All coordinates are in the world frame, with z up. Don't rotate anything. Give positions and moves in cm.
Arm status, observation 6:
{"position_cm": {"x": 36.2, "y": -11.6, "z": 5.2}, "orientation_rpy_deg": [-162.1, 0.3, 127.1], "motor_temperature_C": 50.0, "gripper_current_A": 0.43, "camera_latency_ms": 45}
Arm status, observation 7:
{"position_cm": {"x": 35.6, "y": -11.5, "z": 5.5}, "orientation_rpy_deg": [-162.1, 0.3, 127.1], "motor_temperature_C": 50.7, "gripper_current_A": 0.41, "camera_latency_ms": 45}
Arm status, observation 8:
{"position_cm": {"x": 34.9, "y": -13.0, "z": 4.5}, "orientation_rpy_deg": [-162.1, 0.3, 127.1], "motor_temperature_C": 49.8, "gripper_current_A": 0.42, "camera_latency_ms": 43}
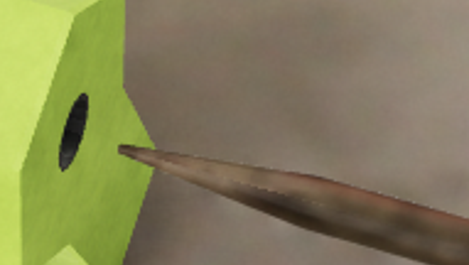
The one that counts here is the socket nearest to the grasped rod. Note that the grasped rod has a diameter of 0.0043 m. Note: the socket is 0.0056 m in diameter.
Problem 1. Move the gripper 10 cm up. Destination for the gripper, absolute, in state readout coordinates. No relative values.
{"x": 34.9, "y": -13.0, "z": 14.5}
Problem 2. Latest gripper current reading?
0.42 A
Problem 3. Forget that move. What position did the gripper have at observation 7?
{"x": 35.6, "y": -11.5, "z": 5.5}
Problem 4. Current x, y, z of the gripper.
{"x": 34.9, "y": -13.0, "z": 4.5}
